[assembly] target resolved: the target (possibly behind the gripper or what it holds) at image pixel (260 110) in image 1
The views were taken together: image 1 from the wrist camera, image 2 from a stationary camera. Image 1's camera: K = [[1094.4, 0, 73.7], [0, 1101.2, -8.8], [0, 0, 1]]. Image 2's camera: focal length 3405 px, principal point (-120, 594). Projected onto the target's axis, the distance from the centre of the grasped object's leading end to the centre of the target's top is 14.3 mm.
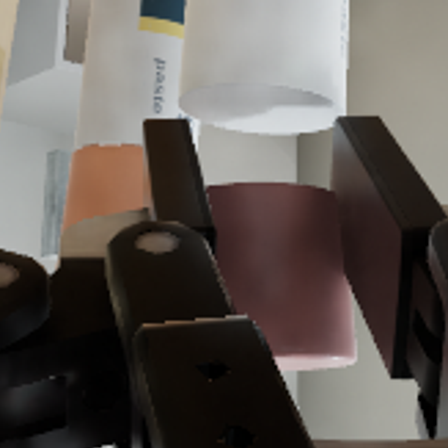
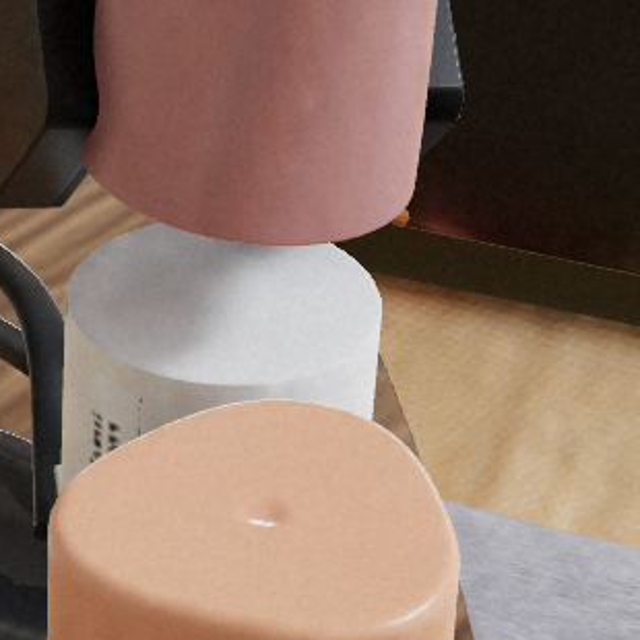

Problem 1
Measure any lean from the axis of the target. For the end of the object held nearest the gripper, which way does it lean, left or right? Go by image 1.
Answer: right
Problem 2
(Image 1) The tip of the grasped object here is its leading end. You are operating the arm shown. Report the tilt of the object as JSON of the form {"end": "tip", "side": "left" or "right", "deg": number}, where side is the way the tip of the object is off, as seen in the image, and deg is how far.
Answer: {"end": "tip", "side": "left", "deg": 6}
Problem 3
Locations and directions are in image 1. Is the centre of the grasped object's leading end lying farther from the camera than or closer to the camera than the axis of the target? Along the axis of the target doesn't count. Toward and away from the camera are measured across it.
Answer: farther
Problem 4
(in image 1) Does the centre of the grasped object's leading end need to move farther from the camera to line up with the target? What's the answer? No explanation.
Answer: no
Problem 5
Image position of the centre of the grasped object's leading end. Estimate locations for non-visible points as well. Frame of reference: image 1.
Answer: (255, 201)
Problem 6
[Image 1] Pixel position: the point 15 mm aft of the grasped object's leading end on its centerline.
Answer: (259, 299)
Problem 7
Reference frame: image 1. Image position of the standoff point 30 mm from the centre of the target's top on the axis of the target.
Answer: (249, 301)
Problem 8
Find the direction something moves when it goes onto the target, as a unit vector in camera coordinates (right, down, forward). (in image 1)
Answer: [0.12, -0.92, 0.38]
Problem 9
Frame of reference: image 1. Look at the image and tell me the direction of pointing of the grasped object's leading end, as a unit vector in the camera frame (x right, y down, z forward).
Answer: [0.02, -0.92, 0.39]
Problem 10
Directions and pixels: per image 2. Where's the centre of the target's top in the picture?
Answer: (222, 297)
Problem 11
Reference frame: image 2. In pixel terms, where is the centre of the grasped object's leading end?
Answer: (245, 164)
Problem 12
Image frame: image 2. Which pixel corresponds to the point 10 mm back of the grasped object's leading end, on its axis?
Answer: (263, 54)
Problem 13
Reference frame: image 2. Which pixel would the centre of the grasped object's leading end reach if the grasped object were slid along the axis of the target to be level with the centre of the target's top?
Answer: (236, 312)
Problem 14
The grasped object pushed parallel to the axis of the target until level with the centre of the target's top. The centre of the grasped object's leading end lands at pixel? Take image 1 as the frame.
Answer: (260, 115)
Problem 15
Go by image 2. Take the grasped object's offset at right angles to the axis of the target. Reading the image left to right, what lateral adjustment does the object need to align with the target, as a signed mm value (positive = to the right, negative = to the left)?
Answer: -1 mm
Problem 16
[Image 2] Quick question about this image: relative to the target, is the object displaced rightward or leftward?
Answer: It's displaced rightward.
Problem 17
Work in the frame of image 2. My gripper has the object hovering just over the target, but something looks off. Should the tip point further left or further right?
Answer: Further right.
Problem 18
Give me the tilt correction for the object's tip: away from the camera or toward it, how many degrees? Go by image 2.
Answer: Away from the camera, 3°
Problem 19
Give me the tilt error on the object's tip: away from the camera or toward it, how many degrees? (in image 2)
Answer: Toward the camera, 3°
